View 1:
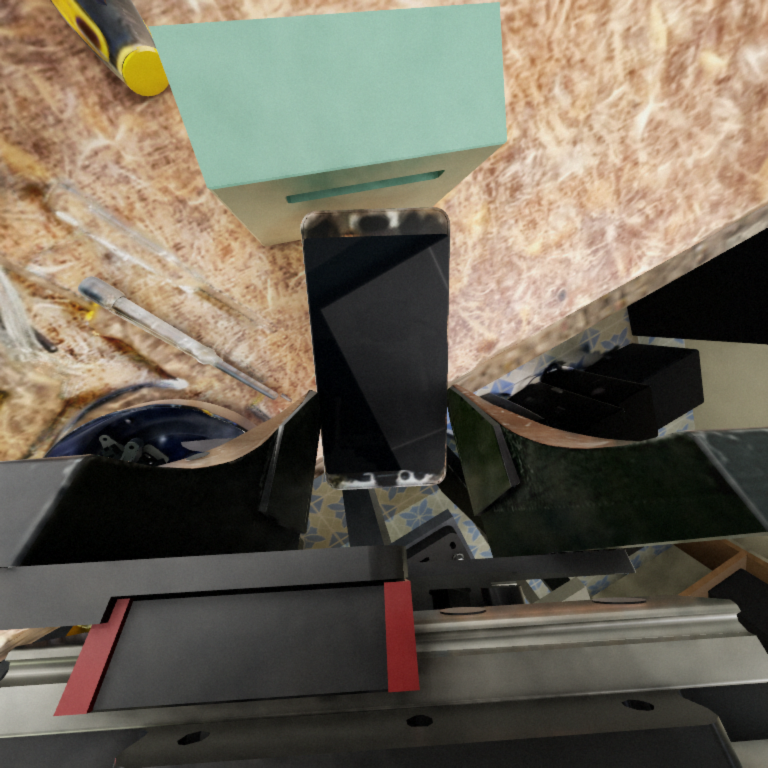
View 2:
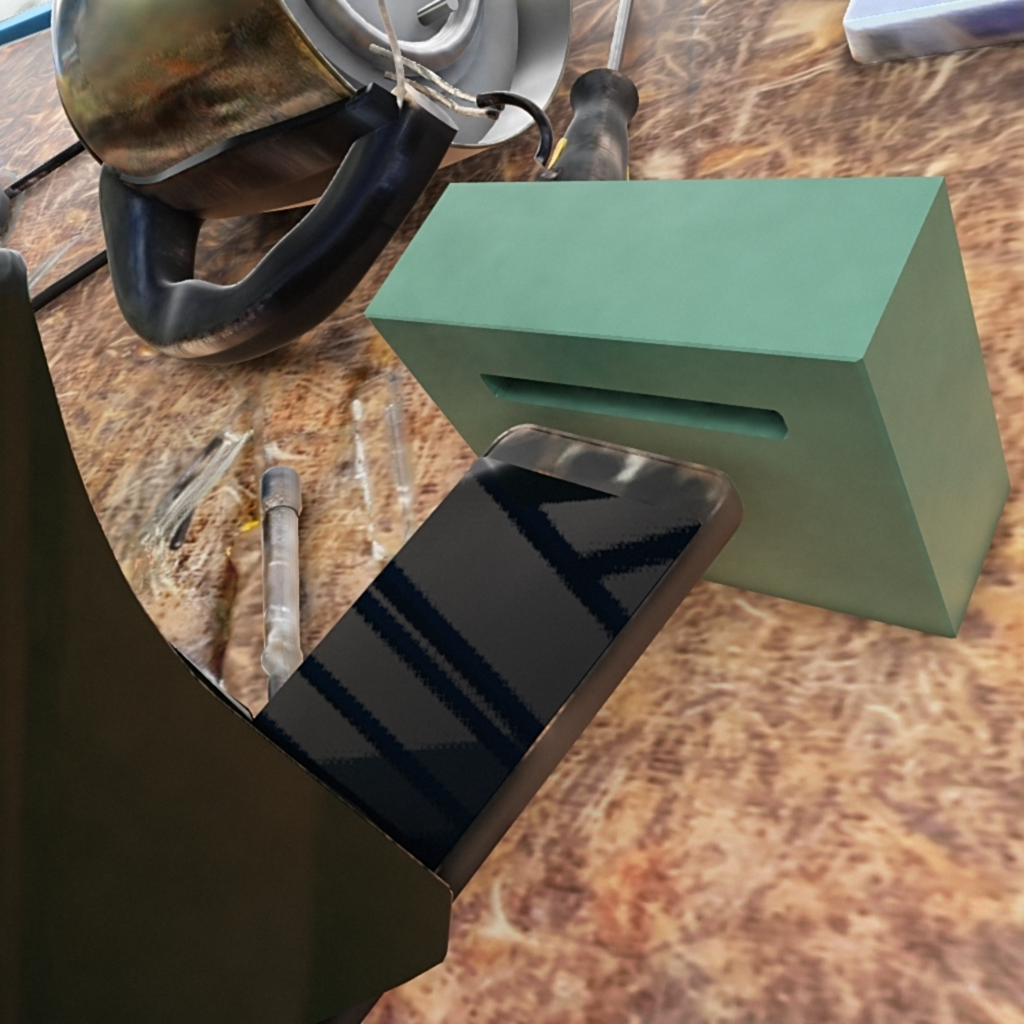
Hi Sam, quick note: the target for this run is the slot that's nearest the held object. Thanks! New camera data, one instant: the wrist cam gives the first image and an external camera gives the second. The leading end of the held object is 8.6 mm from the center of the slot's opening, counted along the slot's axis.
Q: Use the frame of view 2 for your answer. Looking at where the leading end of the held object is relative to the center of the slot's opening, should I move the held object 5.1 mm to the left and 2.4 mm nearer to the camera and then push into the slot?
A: Not yet. Swing the held object's tail end 10.7° to the right and 4.2° nearer to the camera, pivoting on its leading end. Roll it 10.7° clockwise, as seen from its tail end. Then make that move, and slide it straight in.
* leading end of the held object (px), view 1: (375, 210)
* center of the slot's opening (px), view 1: (367, 186)
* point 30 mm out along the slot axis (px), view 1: (381, 258)
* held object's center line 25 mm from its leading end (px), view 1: (377, 267)
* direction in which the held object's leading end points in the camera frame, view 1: [-0.04, -0.97, -0.23]
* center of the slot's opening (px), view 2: (622, 404)
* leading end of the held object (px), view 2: (624, 454)
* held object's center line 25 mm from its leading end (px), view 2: (549, 546)
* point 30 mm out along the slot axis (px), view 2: (557, 525)
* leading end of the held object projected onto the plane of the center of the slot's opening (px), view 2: (641, 420)
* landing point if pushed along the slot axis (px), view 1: (371, 190)

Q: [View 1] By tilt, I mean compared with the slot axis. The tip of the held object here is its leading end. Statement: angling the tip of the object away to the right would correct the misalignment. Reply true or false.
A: false

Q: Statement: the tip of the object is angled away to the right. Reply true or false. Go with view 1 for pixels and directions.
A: true
